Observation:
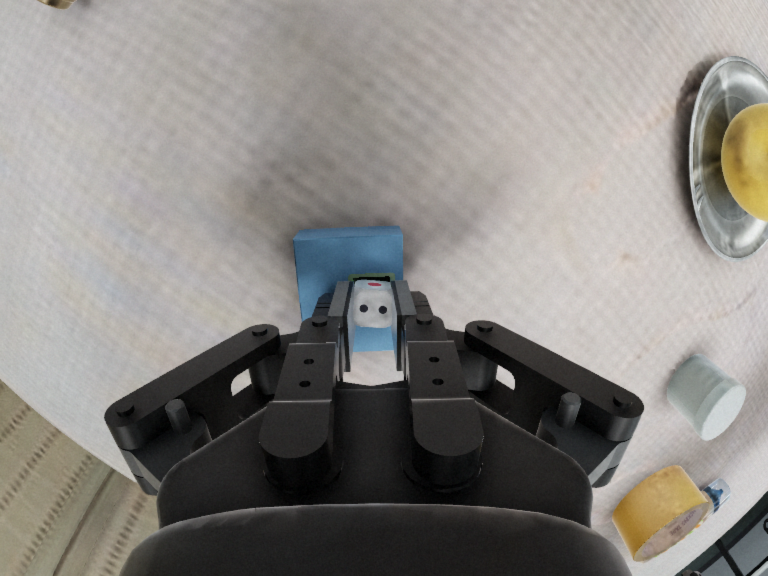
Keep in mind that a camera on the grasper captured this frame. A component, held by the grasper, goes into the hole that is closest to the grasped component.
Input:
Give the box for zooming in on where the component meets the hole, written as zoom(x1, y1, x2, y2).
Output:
zoom(320, 250, 420, 350)
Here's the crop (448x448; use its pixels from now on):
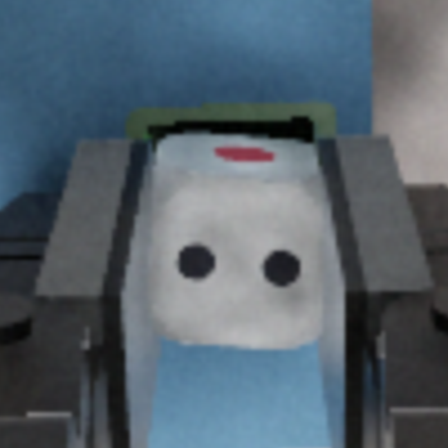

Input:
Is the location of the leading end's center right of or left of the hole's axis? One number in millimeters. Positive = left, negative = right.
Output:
0

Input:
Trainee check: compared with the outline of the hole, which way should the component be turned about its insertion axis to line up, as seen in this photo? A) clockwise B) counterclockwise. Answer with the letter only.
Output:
B

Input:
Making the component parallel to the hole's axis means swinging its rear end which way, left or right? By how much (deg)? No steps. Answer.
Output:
0°

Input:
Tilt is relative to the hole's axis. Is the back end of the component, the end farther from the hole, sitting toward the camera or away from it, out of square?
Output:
Toward the camera

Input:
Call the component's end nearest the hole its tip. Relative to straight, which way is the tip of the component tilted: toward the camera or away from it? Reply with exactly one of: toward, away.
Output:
away

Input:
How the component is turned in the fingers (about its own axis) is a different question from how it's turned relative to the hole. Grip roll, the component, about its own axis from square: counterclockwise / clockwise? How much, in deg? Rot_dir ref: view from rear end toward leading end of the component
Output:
6° clockwise
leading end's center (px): (236, 214)
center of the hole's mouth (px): (234, 201)
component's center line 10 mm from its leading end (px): (237, 246)
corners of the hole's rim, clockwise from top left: (144, 124), (319, 117), (322, 276), (153, 282)
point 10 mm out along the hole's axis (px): (236, 242)
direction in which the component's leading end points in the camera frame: [-0.04, -0.27, 0.96]
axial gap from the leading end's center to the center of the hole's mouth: 3 mm
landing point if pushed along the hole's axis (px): (235, 202)
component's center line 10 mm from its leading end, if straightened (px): (238, 256)
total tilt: 6°
